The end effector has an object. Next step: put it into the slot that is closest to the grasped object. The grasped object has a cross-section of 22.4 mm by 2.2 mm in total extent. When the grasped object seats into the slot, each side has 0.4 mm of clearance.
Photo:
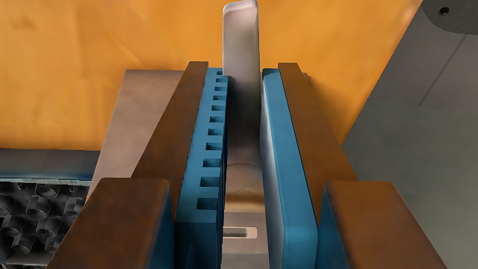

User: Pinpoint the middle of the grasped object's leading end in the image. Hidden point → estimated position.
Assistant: [243, 210]
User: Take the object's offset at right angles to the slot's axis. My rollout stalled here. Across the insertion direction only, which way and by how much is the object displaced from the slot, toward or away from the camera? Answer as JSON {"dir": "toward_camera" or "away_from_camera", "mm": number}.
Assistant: {"dir": "toward_camera", "mm": 5.4}
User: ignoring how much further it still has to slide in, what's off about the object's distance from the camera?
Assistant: it's too close
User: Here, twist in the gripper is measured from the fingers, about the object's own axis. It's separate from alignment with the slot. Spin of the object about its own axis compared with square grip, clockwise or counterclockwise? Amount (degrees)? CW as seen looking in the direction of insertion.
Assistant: 0°
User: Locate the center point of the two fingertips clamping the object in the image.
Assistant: [242, 105]
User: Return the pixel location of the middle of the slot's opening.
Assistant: [207, 231]
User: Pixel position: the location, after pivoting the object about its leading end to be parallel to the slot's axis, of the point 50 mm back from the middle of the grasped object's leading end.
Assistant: [248, 46]
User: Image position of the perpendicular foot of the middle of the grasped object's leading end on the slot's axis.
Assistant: [204, 193]
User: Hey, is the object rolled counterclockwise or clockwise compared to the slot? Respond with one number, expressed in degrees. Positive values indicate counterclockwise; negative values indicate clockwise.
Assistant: 0
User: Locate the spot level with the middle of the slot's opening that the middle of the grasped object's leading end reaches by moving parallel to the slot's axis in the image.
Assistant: [241, 247]
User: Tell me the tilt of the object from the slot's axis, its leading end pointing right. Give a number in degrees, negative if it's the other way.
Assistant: +1
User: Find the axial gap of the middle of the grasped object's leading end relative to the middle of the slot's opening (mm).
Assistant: 18.6 mm
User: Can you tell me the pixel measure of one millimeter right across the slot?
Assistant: 3.4
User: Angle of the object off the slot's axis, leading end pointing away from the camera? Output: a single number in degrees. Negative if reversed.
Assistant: +2
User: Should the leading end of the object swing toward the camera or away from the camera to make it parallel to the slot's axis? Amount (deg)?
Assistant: toward, 2°
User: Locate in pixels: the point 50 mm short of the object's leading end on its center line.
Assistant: [244, 53]
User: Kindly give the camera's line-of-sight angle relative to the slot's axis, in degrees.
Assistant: 32°
